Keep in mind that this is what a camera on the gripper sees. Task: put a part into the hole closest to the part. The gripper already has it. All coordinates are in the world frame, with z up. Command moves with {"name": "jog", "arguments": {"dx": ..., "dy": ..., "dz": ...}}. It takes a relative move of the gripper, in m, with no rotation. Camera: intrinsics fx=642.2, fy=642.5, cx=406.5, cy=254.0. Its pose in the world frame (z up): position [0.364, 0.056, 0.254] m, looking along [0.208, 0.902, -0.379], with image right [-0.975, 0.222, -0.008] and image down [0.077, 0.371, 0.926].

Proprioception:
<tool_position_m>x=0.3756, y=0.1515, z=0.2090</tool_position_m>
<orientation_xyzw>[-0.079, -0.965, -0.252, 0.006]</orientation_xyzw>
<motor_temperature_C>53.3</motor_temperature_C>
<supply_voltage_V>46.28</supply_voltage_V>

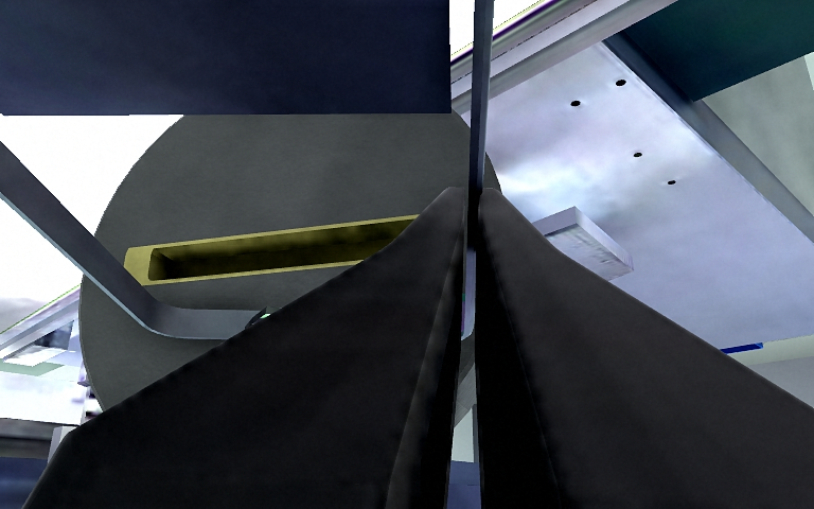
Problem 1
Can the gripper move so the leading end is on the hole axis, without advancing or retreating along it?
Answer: {"name": "jog", "arguments": {"dx": 0.0158, "dy": 0.0004, "dz": -0.0253}}
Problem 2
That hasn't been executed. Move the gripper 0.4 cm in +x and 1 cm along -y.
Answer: {"name": "jog", "arguments": {"dx": 0.0040, "dy": -0.0100, "dz": 0.0000}}
